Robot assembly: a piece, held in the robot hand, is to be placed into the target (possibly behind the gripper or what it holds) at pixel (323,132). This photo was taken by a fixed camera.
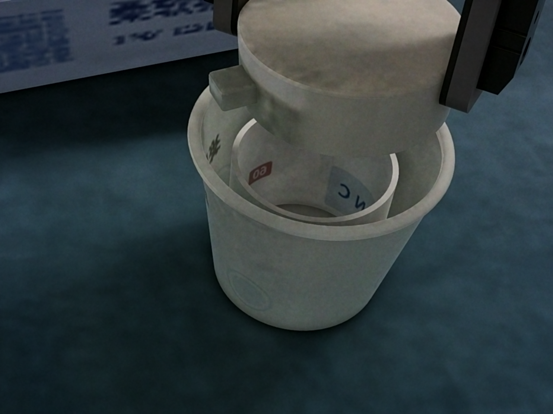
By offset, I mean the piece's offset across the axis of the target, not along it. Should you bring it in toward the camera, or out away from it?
Out away from it

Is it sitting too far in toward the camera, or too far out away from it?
Too far in toward the camera

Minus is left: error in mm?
3.6 mm

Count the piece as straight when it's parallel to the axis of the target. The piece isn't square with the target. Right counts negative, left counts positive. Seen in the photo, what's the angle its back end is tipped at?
4°

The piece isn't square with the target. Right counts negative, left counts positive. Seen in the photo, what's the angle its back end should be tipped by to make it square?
-4°
